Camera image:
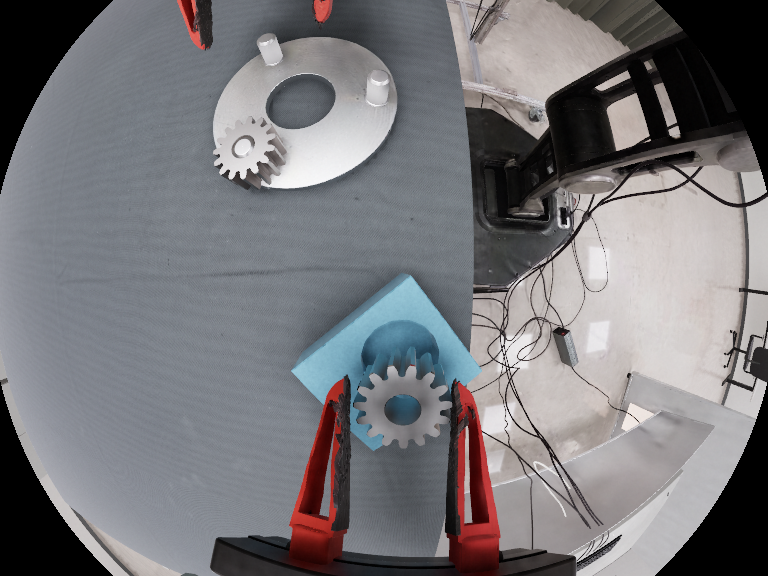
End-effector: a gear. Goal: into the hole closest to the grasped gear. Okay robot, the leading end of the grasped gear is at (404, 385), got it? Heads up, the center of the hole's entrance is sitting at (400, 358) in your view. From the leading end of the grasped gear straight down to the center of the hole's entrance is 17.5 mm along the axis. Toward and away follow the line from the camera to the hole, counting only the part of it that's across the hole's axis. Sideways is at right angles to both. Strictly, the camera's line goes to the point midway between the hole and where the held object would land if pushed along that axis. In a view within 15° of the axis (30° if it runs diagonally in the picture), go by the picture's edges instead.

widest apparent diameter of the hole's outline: 79 px
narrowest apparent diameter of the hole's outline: 72 px
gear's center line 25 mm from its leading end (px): (402, 409)
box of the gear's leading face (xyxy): [362, 346, 446, 419]
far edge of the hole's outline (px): (413, 390)
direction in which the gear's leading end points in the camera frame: [0.10, -0.08, 0.99]
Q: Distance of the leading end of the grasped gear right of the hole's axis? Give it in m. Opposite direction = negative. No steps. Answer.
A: -0.0033
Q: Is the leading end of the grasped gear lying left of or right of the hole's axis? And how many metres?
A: left, 0.0033 m
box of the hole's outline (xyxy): [360, 319, 438, 393]
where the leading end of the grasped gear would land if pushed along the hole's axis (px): (399, 372)
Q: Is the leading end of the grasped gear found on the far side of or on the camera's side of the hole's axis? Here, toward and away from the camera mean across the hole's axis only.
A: far side
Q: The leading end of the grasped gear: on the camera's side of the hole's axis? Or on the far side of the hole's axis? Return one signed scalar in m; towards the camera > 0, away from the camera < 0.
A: -0.0077
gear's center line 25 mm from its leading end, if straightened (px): (413, 410)
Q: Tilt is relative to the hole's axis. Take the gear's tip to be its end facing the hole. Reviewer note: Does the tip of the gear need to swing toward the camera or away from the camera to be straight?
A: The tip needs to swing 4° toward the camera.
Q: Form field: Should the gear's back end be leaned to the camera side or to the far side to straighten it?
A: The back end should be leaned 4° to the far side.
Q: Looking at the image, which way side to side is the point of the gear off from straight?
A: Right
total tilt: 11 degrees
